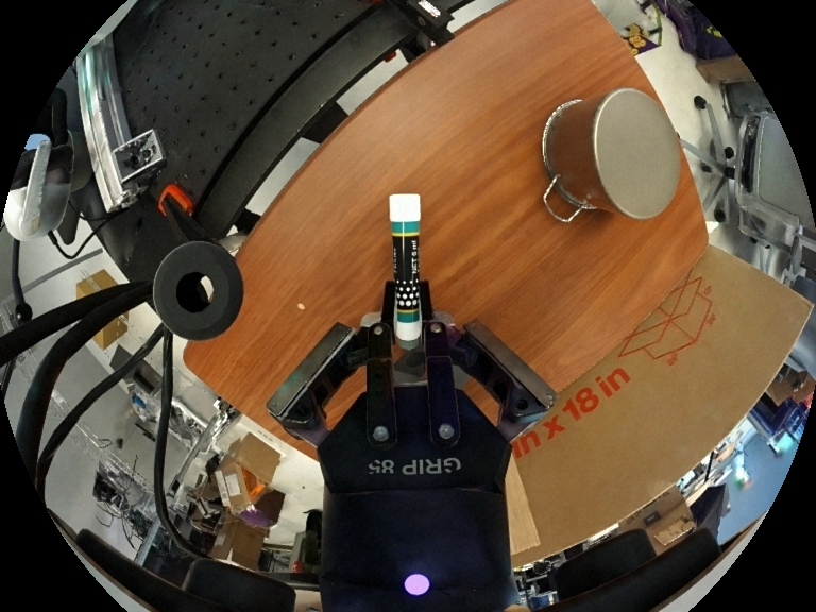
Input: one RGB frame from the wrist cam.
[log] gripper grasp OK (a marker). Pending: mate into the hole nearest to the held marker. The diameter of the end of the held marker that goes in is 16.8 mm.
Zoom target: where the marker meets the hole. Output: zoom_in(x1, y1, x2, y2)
zoom_in(310, 260, 460, 410)
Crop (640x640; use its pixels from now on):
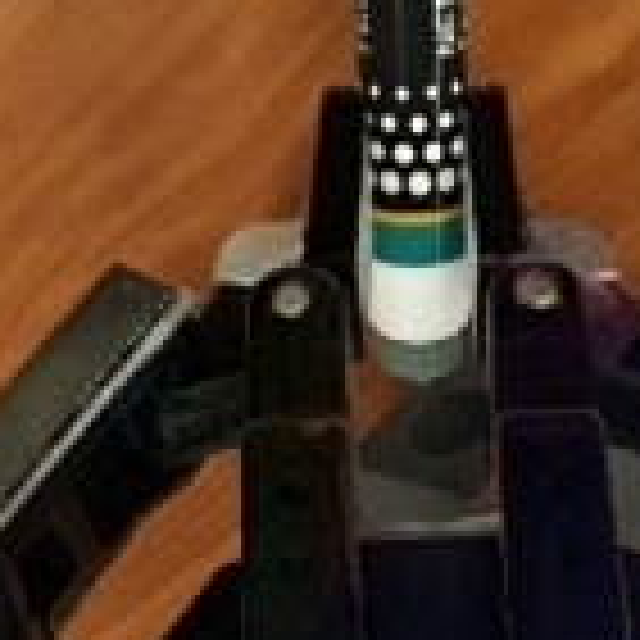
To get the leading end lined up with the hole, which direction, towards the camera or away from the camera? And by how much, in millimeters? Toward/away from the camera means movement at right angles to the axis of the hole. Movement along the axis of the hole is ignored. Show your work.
Leading end at (420, 382), hole at (455, 421)
Gap along the axis ≈ 17.9 mm
Pushed straight in, it lands at (459, 463)
Its miss has a component of 39.0 px towards the camera
Scale that way ≈ 3.25 px/mm
Offset = 39.0 / 3.25 = 12.0 mm
Final answer: Away, 12.0 mm
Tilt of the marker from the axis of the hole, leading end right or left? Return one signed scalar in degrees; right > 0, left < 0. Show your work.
Leading end at (420, 382)
50 mm back along its center line: (412, 85)
If it were straight, that would be at (296, 117)
The difference has a component of 119.0 px right
At about 6.79 px/mm, that's 119.0 / 6.79 = 17.5 mm
Its rear end leans asin(17.5 / 50) = 20° that way, so its leading end points left
Final answer: -20
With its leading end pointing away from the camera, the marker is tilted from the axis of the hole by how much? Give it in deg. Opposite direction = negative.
-1
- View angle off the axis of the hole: 56°
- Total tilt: 21°
